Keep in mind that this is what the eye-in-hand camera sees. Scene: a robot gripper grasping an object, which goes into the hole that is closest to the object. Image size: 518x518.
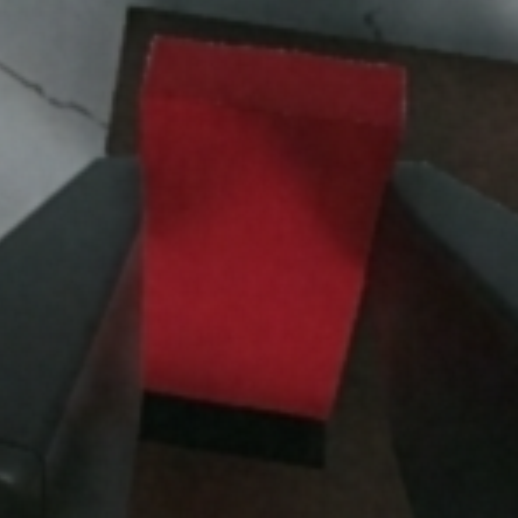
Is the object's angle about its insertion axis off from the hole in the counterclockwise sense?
No.
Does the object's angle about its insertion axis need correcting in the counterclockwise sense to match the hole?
Yes.
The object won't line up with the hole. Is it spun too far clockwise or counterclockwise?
It's spun 3° too far clockwise.
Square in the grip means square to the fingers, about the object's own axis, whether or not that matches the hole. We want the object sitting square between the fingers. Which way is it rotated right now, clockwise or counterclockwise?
Right now it's rotated clockwise, by 9°.
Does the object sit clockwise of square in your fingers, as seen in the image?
Yes
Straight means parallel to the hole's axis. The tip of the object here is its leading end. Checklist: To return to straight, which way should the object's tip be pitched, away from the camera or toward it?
The tip should be pitched 4° toward the camera.
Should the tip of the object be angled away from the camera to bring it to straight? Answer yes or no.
no
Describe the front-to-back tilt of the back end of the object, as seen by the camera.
Leaning toward the camera
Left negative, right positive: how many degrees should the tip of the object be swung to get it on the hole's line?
-4°
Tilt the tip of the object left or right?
Left
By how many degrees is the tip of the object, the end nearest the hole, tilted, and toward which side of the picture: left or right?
4° to the right
